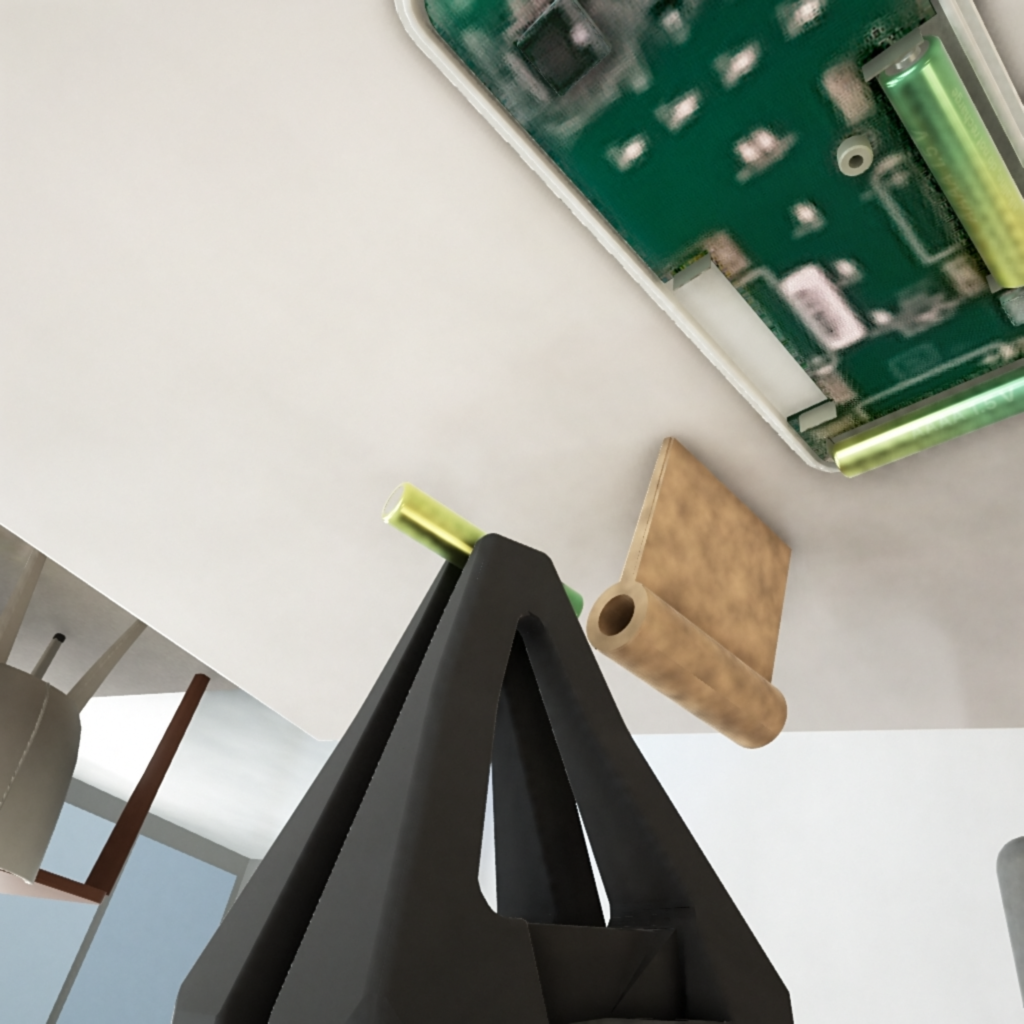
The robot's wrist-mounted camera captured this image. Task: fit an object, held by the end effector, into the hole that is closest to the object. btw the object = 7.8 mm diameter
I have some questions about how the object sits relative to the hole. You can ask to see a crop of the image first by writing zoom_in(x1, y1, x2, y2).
zoom_in(520, 530, 680, 690)
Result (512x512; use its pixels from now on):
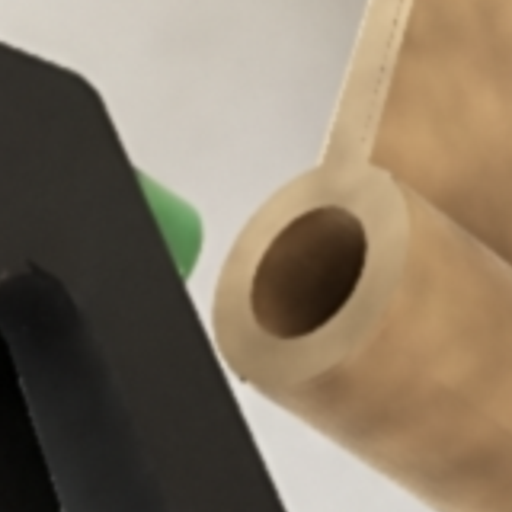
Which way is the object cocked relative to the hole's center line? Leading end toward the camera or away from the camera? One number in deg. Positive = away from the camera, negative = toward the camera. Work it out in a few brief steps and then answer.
Leading end at (172, 269)
10 mm back along its center line: (45, 188)
If it were straight, that would be at (55, 188)
The difference has a component of 8.9 px away from the camera
At about 9.82 px/mm, that's 8.9 / 9.82 = 0.9 mm
Its back end leans asin(0.9 / 10) = 5° that way, so its leading end points toward the camera
Final answer: -5
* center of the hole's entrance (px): (307, 271)
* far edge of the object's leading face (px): (144, 248)
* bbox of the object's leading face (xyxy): [126, 210, 218, 328]
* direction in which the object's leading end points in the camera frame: [0.76, 0.51, 0.41]
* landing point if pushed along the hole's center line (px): (268, 335)
